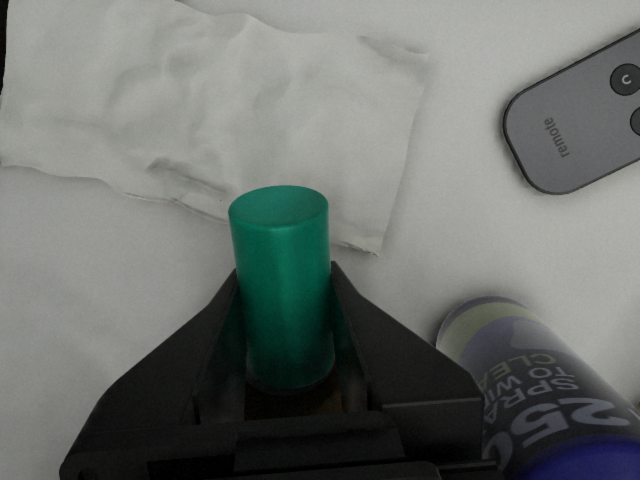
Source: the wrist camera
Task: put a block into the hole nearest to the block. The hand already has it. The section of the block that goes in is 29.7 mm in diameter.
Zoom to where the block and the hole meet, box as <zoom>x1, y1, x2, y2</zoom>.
<zoom>110, 110, 480, 480</zoom>
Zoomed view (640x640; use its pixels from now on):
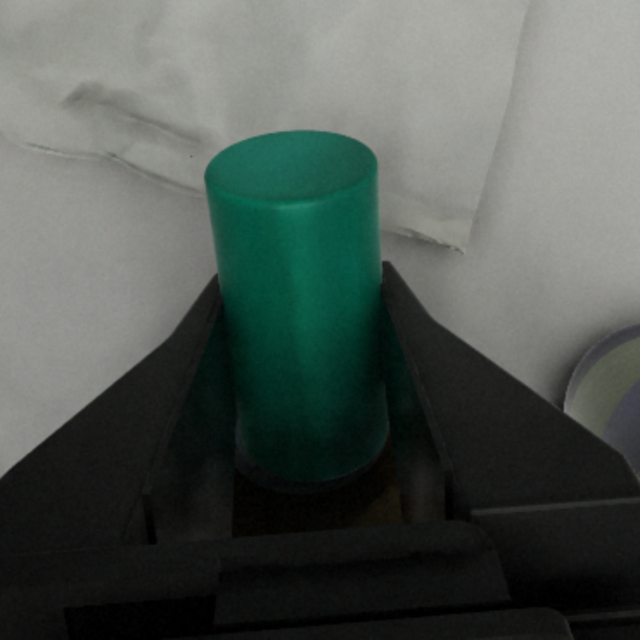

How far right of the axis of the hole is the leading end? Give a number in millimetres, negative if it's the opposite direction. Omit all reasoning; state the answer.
1.8

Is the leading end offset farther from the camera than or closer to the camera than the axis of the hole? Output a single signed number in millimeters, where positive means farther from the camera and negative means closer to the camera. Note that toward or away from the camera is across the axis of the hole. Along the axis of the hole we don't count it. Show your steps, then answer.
Leading end at (315, 429), hole at (306, 426)
Gap along the axis ≈ 7.5 mm
Pushed straight in, it lands at (317, 454)
Its miss has a component of 29.0 px closer to the camera
Scale that way ≈ 3.69 px/mm
Offset = 29.0 / 3.69 = 7.9 mm
Answer: -7.9

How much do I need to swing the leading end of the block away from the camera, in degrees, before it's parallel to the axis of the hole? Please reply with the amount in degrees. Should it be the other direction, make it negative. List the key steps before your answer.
Leading end at (315, 429)
50 mm back along its center line: (294, 213)
If it were straight, that would be at (300, 231)
The difference has a component of 20.0 px farther from the camera
At about 3.38 px/mm, that's 20.0 / 3.38 = 5.9 mm
Its tail end leans asin(5.9 / 50) = 7° that way, so its leading end points closer to the camera
Answer: 7

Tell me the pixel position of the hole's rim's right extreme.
(376, 419)

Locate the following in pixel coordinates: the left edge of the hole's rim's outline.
(234, 433)

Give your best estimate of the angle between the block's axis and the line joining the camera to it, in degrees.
48

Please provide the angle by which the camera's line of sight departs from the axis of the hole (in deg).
42
